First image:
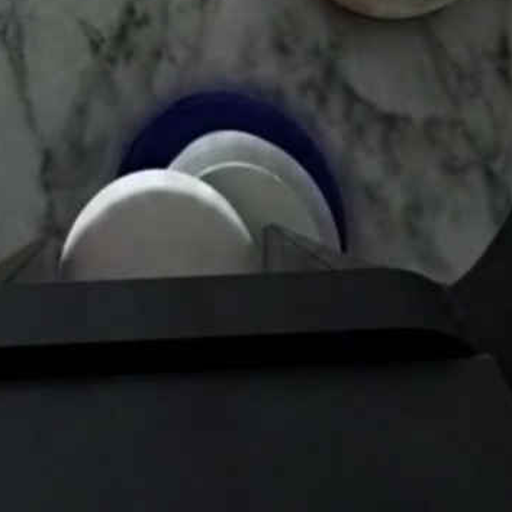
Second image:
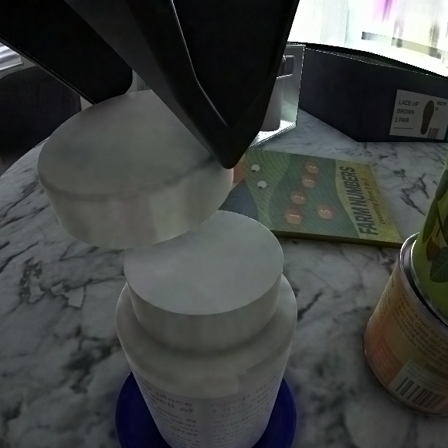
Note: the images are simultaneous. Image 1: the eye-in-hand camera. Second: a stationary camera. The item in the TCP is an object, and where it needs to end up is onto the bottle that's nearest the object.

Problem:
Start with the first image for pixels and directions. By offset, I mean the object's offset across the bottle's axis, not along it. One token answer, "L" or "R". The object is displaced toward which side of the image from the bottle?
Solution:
L
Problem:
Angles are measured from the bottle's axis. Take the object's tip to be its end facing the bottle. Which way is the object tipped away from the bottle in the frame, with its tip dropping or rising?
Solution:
rising
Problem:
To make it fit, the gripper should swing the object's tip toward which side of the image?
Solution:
Right
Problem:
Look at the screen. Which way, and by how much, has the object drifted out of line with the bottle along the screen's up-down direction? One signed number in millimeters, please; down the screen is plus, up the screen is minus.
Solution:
+2.6 mm
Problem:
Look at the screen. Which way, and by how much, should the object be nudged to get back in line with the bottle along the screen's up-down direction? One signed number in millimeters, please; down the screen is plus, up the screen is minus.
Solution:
-2.6 mm
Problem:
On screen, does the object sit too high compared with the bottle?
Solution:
No
